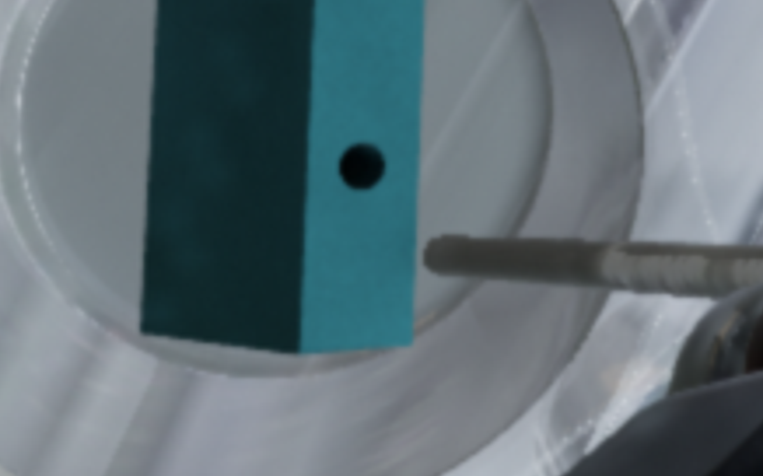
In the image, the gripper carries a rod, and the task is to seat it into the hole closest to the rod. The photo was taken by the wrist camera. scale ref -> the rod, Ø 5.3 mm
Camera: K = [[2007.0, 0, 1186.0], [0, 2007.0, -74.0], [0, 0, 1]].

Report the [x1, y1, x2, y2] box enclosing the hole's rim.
[339, 142, 384, 190]
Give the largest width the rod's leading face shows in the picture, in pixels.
38 px
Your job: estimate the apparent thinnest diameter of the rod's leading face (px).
35 px
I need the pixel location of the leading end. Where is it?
x=438, y=255
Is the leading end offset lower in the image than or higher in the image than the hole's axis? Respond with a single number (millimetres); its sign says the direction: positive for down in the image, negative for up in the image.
11.4
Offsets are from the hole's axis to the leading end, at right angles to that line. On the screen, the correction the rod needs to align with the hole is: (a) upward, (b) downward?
(a) upward
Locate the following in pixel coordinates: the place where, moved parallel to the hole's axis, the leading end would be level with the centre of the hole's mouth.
x=433, y=255
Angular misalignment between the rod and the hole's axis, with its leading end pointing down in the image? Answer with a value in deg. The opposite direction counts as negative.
1
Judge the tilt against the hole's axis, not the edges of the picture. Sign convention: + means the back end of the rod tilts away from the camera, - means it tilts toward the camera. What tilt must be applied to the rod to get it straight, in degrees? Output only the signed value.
+13
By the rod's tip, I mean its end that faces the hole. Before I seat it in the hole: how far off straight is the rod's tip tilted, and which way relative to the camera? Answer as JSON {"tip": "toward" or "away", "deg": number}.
{"tip": "away", "deg": 13}
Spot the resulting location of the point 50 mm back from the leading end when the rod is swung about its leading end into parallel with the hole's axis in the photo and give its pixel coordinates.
x=654, y=268
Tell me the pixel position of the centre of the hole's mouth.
x=362, y=166
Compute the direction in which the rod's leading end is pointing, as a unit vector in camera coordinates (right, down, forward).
[-0.59, 0.11, 0.80]
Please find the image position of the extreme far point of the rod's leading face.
x=456, y=255
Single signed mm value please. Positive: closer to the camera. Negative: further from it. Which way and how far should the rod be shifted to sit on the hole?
11.2
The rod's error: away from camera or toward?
Away from the camera.
